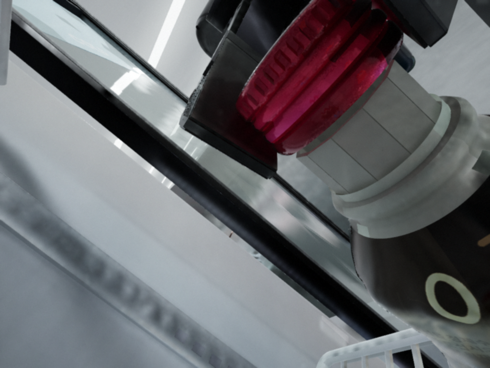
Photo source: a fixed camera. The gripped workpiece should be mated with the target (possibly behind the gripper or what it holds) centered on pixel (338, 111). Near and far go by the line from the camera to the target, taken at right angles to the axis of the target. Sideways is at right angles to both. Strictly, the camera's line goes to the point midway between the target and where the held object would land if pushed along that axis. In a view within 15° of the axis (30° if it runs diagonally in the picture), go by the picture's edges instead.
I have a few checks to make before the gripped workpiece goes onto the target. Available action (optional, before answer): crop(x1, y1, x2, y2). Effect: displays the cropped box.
crop(220, 0, 490, 270)
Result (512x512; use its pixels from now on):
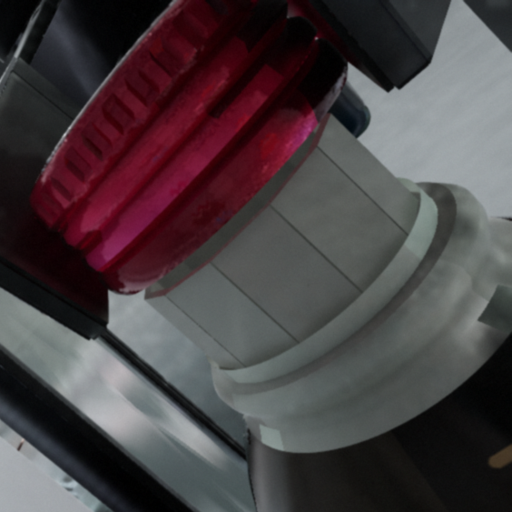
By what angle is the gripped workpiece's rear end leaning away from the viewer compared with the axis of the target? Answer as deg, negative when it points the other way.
1
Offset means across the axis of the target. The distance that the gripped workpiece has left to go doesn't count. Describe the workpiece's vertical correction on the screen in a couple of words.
Move it down
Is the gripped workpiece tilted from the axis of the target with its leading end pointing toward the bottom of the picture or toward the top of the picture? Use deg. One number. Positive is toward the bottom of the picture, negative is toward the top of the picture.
1
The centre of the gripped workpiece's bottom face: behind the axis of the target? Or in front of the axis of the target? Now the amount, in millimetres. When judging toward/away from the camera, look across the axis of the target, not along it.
in front, 3.8 mm
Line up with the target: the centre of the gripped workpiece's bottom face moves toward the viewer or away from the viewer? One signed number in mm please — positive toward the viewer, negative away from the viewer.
-3.8
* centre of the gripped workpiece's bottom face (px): [220, 195]
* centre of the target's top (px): [224, 211]
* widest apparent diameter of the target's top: 263 px
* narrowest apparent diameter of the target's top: 46 px
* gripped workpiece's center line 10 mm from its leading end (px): [166, 142]
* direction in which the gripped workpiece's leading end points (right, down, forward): [0.74, 0.66, 0.10]
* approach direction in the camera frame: [0.76, 0.64, 0.11]
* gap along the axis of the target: 2.6 mm
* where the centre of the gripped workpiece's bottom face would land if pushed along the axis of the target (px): [234, 208]
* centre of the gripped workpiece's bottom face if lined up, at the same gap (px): [210, 198]
